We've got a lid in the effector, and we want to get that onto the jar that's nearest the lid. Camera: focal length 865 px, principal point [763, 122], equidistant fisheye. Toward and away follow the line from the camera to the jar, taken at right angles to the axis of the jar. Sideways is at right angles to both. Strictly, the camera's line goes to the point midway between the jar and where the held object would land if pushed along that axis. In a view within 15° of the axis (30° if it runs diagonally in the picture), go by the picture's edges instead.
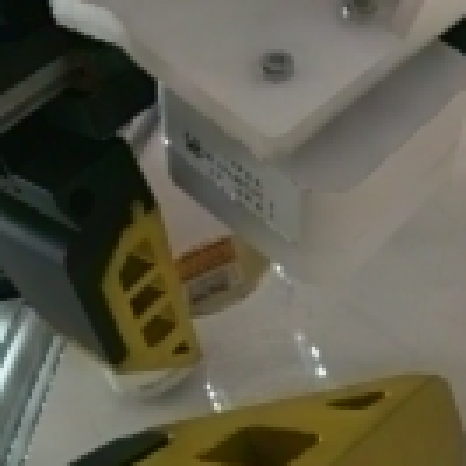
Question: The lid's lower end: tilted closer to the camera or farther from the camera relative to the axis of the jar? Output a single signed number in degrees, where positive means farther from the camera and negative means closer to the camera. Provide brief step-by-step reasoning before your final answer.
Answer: Lower end at [233, 314]
10 mm back along its center line: [219, 286]
If it were straight, that would be at [221, 284]
The difference has a component of 1.5 px closer to the camera
At about 1.73 px/mm, that's 1.5 / 1.73 = 0.9 mm
Its top leans asin(0.9 / 10) = 5° that way, so its lower end points farther from the camera
Final answer: 5
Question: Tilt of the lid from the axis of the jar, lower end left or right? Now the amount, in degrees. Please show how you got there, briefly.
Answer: Lower end at [233, 314]
10 mm back along its center line: [219, 286]
If it were straight, that would be at [221, 284]
The difference has a component of 2.1 px left
At about 3.5 px/mm, that's 2.1 / 3.5 = 0.6 mm
Its top leans asin(0.6 / 10) = 3° that way, so its lower end points right
Final answer: 3 degrees right
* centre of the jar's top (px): [256, 359]
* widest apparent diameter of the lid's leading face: 133 px
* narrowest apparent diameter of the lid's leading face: 80 px
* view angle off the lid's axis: 56 degrees
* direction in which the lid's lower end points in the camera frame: [0.03, 0.86, 0.51]
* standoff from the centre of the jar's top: 15.8 mm
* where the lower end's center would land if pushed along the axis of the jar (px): [252, 359]
